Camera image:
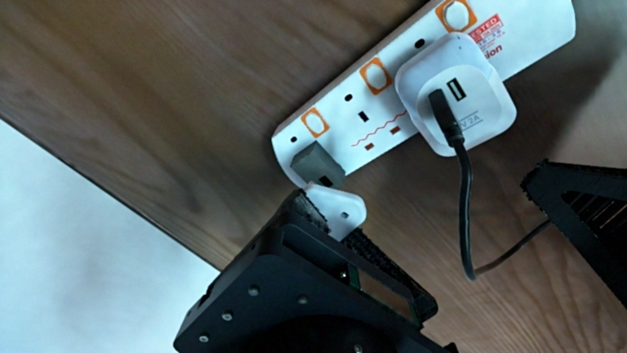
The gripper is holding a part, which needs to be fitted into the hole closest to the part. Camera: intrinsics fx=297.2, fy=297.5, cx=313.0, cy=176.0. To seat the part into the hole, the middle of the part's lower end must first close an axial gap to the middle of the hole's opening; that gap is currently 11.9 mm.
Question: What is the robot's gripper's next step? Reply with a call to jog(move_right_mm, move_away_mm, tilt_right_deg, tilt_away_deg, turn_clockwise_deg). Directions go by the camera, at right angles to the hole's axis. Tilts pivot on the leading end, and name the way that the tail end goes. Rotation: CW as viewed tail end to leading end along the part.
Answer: jog(8.1, 5.1, -1, 1, 15)

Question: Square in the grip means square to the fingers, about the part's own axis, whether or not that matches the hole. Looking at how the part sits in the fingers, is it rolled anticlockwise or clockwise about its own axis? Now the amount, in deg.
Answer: Unclear from this view: somewhere between 1.0 deg clockwise and 28.0 deg anticlockwise. I'd look again from closer, or from another side.

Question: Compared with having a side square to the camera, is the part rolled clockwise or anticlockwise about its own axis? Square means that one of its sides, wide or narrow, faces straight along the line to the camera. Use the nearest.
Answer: clockwise

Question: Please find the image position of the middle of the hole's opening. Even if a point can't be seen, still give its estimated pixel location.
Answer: [326, 181]

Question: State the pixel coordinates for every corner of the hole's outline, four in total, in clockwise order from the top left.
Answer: [318, 179], [324, 175], [333, 184], [327, 188]

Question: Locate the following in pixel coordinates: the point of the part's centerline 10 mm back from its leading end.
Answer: [312, 192]

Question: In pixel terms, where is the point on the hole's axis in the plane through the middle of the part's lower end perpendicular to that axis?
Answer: [324, 191]

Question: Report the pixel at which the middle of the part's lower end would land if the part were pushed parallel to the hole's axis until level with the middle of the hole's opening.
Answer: [316, 174]

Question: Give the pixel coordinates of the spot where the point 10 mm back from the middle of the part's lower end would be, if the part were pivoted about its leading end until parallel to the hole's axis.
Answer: [312, 192]

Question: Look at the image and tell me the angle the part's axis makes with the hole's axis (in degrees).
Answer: 1.2 deg
